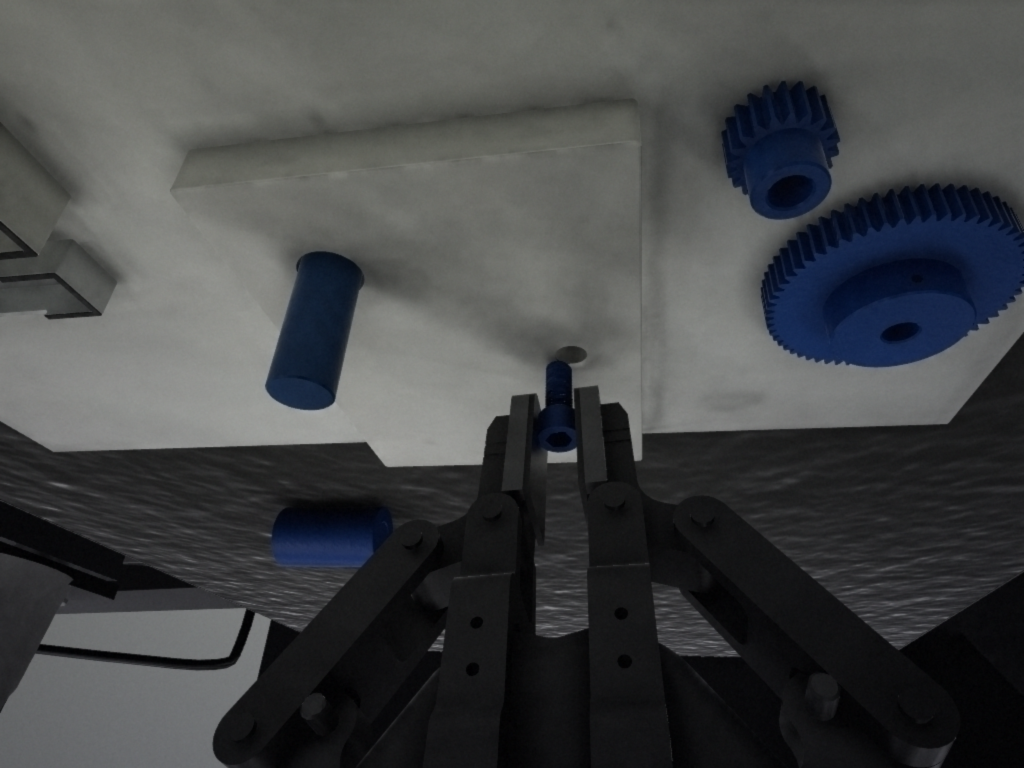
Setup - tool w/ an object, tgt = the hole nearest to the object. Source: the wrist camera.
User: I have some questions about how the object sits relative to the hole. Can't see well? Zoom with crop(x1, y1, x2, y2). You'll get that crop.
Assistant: crop(480, 330, 620, 470)
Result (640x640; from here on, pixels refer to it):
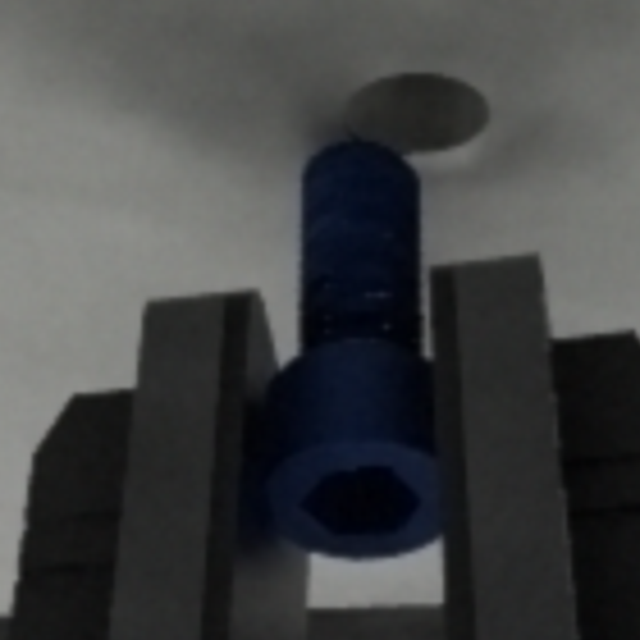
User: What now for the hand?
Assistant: Swing the object's rear end 11° further from the camera, pivoting on its leading end. Move the object 3.7 mm to the right and 3.9 mm nearer to the camera. Then guide it straight in.
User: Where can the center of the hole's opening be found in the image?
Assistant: (417, 116)
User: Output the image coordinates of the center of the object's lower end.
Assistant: (360, 179)
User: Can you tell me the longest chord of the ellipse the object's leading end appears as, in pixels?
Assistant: 121 px
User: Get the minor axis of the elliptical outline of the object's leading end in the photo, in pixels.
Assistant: 82 px
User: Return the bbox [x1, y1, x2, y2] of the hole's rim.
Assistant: [347, 76, 487, 154]
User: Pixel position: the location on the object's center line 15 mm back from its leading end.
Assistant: (361, 354)
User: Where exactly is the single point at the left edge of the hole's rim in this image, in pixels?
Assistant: (347, 115)
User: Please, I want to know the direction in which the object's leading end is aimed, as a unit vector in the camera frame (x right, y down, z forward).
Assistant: [0.04, -0.74, 0.67]
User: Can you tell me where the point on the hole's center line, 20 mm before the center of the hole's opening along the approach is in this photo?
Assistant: (416, 388)
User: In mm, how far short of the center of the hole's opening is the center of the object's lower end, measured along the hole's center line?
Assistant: 2.3 mm
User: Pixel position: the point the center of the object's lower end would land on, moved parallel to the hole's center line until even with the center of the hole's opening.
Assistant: (360, 149)
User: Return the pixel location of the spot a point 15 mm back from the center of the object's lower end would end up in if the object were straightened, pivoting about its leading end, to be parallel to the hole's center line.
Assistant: (357, 380)
